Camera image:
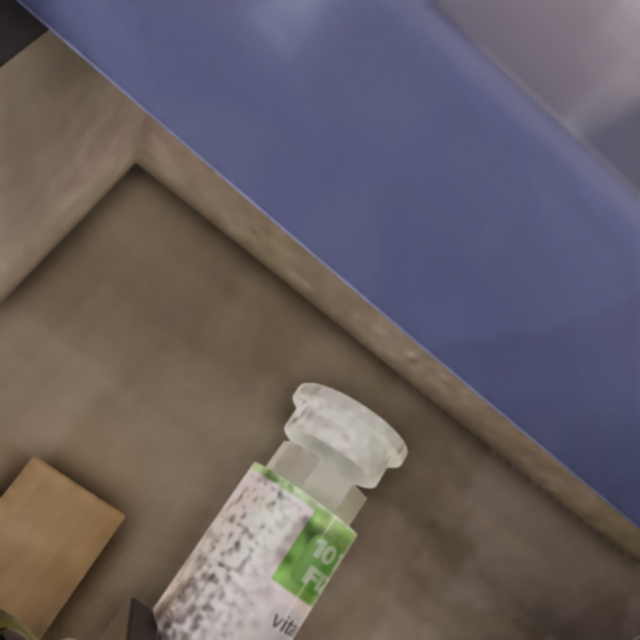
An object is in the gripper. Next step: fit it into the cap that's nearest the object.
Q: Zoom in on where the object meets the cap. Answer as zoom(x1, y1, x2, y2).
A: zoom(110, 280, 470, 640)
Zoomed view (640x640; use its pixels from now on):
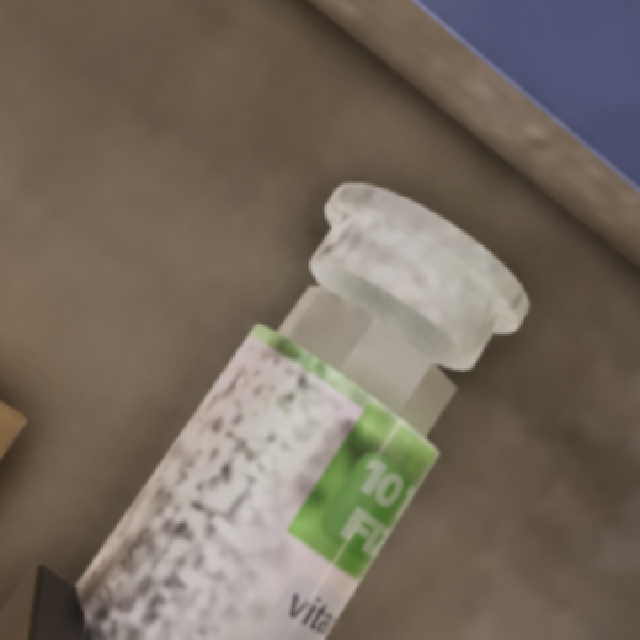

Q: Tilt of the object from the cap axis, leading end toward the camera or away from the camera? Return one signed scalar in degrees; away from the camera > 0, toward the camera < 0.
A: -4

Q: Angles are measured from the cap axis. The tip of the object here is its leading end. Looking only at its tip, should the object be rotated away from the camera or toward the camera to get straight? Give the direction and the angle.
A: Away from the camera, 4°

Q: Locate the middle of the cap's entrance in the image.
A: (389, 316)

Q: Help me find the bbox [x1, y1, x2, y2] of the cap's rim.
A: [313, 261, 467, 368]

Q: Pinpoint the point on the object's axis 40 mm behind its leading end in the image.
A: (199, 607)

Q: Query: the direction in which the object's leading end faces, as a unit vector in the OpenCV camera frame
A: [0.56, -0.77, 0.29]

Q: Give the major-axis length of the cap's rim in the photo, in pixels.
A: 184 px

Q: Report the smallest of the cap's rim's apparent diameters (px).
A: 38 px

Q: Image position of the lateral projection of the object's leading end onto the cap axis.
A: (367, 351)

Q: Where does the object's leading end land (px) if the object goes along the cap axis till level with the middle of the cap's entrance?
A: (406, 297)

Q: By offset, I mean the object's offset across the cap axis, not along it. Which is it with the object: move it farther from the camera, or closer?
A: Move it farther from the camera, 16 mm.

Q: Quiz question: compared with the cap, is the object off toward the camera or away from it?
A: Toward it

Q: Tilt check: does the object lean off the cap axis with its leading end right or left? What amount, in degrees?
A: right, 2°

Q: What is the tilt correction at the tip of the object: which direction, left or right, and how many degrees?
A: Left, 2°
